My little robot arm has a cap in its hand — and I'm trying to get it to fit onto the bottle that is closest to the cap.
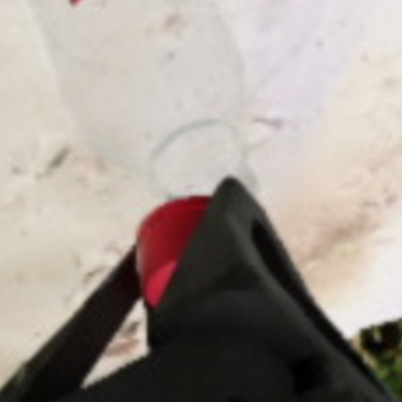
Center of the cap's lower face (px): (192, 233)
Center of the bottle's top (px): (218, 201)
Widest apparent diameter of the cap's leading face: 116 px
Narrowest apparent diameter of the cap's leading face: 71 px
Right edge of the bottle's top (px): (257, 181)
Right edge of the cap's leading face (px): (248, 216)
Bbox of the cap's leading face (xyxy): [134, 195, 250, 268]
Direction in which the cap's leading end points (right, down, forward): [-0.11, -0.80, 0.60]
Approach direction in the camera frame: [-0.33, -0.75, 0.58]
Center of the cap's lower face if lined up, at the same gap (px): (231, 226)
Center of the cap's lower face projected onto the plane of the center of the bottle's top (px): (180, 208)
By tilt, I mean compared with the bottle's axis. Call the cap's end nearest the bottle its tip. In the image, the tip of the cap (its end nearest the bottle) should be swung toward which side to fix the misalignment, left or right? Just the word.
left
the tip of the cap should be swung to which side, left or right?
left
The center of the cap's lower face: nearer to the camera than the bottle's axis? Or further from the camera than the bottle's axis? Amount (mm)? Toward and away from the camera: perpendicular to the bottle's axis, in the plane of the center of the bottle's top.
Nearer, 5.4 mm
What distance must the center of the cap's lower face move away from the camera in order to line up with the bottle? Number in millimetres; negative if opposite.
+5.4
